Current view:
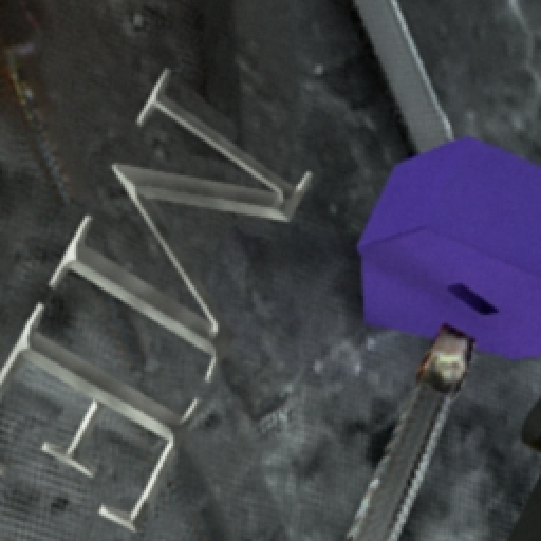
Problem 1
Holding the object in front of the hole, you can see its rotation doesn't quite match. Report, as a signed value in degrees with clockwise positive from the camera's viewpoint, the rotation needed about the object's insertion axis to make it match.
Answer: +10 degrees
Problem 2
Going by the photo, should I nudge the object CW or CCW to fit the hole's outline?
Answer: Nudge it 10° CW.
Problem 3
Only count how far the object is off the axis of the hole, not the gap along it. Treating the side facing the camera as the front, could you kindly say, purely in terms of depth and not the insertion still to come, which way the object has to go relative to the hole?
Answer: Toward the front
